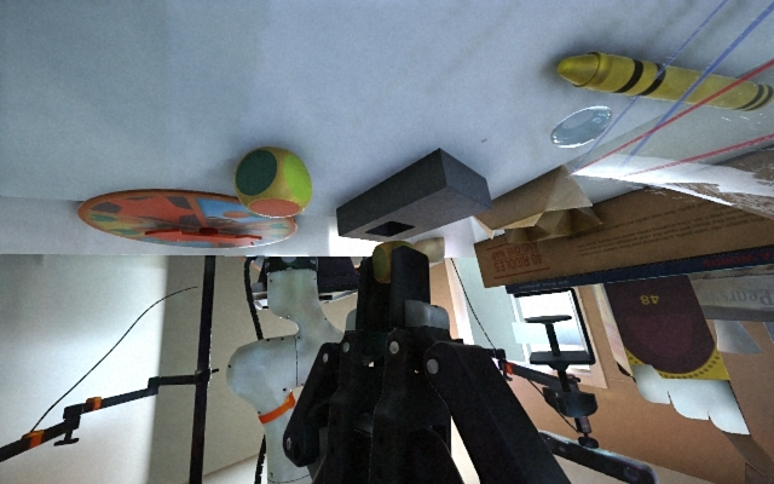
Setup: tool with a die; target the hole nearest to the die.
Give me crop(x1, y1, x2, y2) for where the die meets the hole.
crop(340, 180, 470, 310)
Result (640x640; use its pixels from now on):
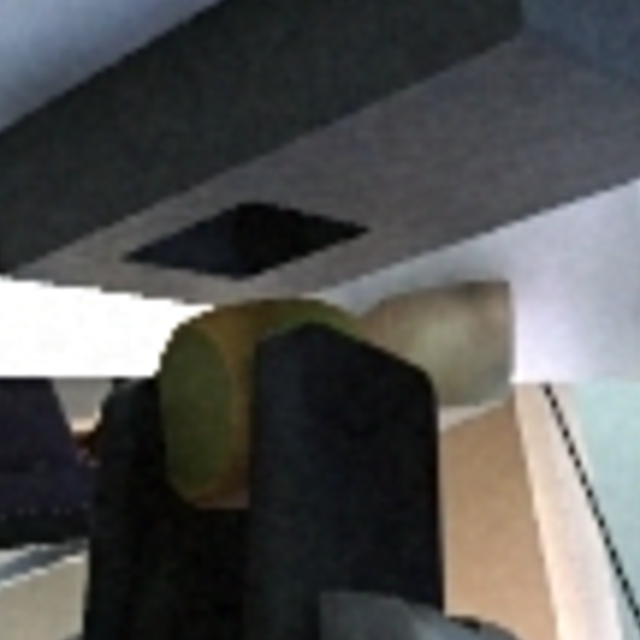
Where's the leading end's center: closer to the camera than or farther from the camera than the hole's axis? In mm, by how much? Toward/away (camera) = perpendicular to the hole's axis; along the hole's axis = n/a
Unclear from this view: probably between 5.0 mm closer and 5.0 mm farther. I'd look again from closer, or from another side.
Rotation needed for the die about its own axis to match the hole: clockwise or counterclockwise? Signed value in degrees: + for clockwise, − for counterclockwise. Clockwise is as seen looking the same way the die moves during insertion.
+15
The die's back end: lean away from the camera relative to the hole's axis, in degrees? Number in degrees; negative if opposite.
-1
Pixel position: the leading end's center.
(256, 321)
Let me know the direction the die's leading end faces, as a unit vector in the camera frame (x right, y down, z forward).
[-0.12, -0.96, 0.26]
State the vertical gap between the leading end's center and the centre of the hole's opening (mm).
9.0
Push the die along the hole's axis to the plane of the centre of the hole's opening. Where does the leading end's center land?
(246, 243)
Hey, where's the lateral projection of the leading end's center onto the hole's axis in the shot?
(256, 321)
